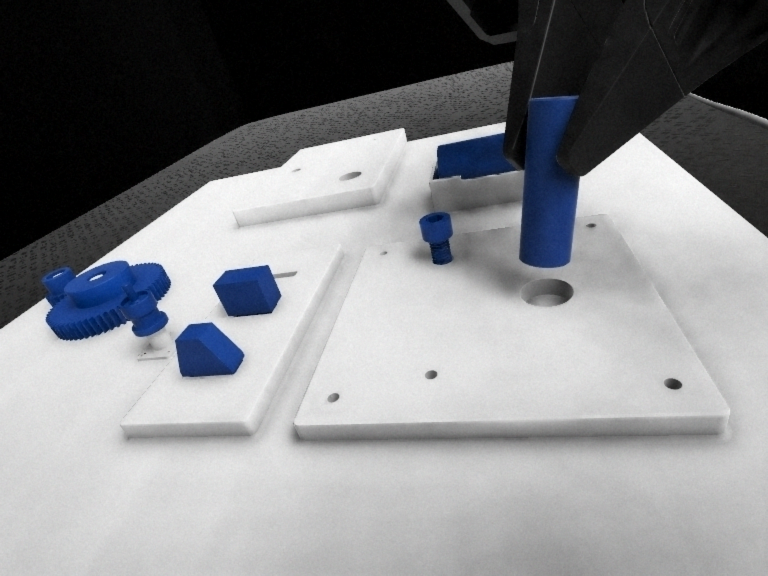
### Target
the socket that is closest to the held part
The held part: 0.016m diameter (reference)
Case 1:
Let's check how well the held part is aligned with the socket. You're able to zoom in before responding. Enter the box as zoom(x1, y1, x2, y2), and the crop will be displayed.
zoom(370, 30, 690, 350)
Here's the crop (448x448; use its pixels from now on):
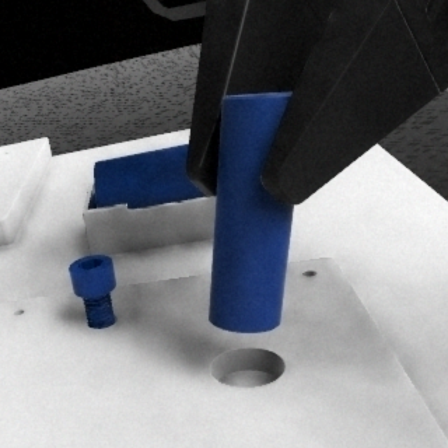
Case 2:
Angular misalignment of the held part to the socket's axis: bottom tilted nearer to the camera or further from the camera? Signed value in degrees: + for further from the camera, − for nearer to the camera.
-10
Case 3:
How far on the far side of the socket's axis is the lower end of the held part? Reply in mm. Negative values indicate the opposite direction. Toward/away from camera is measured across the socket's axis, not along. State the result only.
-1
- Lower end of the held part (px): [243, 321]
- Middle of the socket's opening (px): [246, 366]
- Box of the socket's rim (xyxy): [210, 347, 284, 387]
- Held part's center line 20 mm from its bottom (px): [251, 237]
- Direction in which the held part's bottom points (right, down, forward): [0.06, 0.91, 0.40]
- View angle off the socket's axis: 56°
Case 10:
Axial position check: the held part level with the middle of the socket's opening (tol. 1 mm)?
No
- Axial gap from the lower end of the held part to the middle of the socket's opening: 13 mm
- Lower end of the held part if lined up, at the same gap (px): [244, 320]
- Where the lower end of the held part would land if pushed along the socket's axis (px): [246, 367]
